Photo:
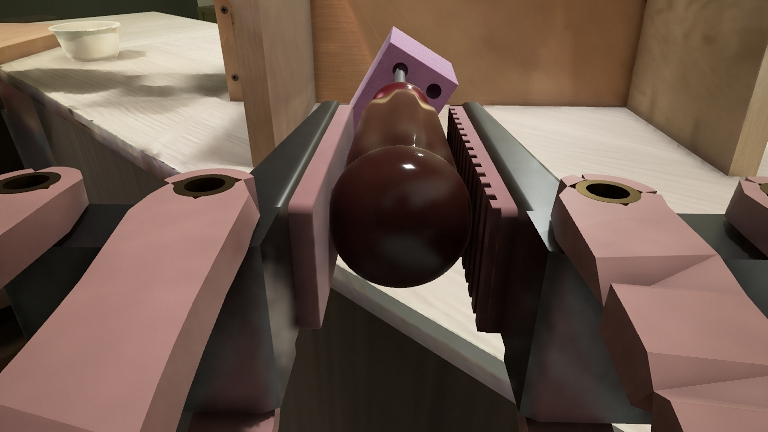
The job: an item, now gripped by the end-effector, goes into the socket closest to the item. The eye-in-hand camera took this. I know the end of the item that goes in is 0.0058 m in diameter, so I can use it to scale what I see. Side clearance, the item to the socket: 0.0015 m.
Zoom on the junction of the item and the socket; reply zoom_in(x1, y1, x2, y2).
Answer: zoom_in(360, 20, 460, 120)
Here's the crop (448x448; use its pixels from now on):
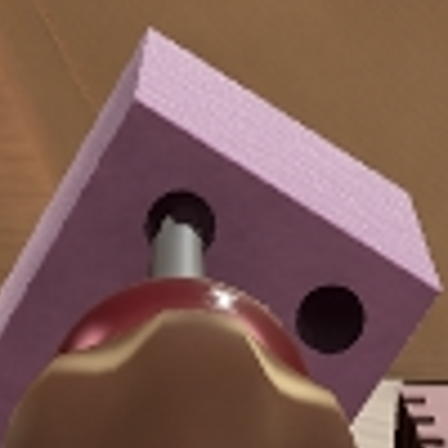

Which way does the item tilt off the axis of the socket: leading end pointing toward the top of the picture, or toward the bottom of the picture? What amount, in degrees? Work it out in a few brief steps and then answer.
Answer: Leading end at [176, 239]
50 mm back along its center line: [177, 305]
If it were straight, that would be at [167, 363]
The difference has a component of 57.2 px toward the top of the picture
At about 10.26 px/mm, that's 57.2 / 10.26 = 5.6 mm
Its back end leans asin(5.6 / 50) = 6° that way, so its leading end points toward the bottom of the picture
Final answer: 6° down

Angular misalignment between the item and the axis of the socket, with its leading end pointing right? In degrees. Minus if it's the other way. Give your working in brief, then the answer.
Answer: Leading end at [176, 239]
50 mm back along its center line: [177, 305]
If it were straight, that would be at [167, 363]
The difference has a component of 8.5 px right
At about 10.32 px/mm, that's 8.5 / 10.32 = 0.8 mm
Its back end leans asin(0.8 / 50) = 1° that way, so its leading end points left
Final answer: -1

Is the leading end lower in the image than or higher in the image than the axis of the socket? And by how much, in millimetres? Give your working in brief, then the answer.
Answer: Leading end at [176, 239], socket at [180, 227]
Gap along the axis ≈ 14.8 mm
Pushed straight in, it lands at [179, 211]
Its miss has a component of 15.7 px toward the top of the picture
Scale that way ≈ 8.21 px/mm
Offset = 15.7 / 8.21 = 1.9 mm
Final answer: 1.9 mm higher

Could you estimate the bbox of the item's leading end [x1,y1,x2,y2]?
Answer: [150, 212, 203, 267]

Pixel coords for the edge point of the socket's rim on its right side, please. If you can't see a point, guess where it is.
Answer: [216, 227]

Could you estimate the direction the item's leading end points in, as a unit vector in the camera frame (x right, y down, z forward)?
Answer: [0.03, -0.41, 0.91]

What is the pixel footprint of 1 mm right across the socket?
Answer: 8.0
